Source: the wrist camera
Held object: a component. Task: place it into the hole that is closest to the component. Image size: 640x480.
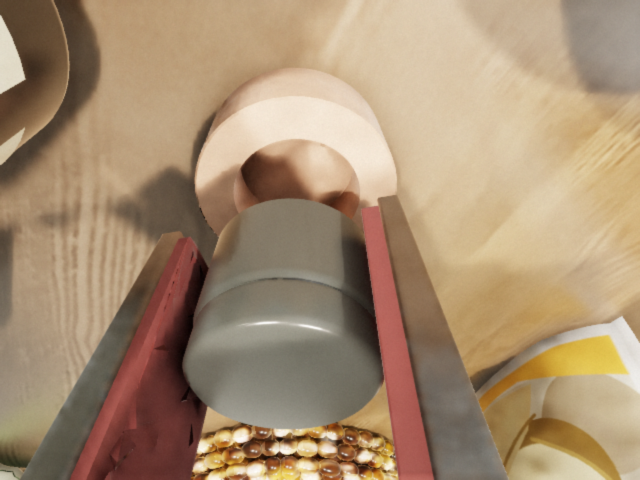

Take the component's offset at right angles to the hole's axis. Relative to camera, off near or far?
Near
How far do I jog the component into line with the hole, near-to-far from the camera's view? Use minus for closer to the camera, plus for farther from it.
+4 mm
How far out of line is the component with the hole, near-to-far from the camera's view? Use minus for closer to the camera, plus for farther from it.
-4 mm
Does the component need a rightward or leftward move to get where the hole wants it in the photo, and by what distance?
Rightward, 1 mm
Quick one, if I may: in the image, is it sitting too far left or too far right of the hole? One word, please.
left
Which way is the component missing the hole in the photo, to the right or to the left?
It's missing it to the left.
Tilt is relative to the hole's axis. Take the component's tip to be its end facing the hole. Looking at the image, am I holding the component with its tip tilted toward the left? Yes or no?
No
